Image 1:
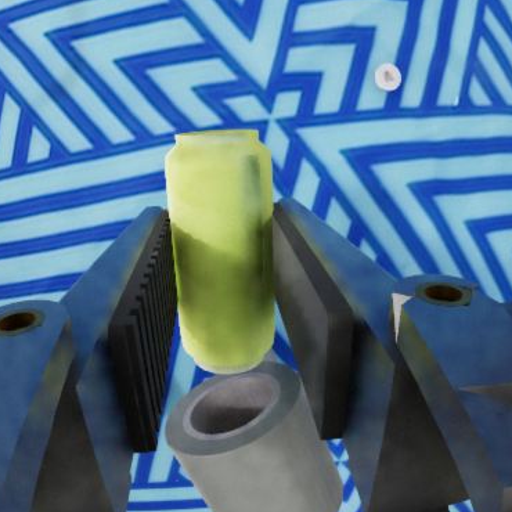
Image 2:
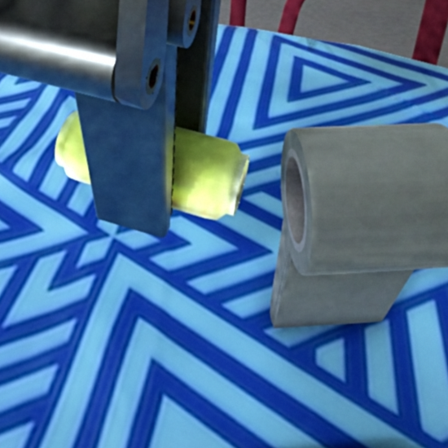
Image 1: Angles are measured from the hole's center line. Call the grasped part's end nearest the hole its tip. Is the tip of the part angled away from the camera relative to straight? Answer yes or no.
yes

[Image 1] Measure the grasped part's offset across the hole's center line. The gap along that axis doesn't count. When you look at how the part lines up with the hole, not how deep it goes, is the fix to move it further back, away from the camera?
Yes

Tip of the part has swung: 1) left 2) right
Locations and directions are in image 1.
1

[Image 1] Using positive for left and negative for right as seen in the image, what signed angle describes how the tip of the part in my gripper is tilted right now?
18°

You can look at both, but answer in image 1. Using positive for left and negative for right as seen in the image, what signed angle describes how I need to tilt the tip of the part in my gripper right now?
-18°

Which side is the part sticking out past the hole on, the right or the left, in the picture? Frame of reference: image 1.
right

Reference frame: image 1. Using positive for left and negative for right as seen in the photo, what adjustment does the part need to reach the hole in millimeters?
+5.5 mm

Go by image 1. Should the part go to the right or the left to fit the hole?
It should go to the left.
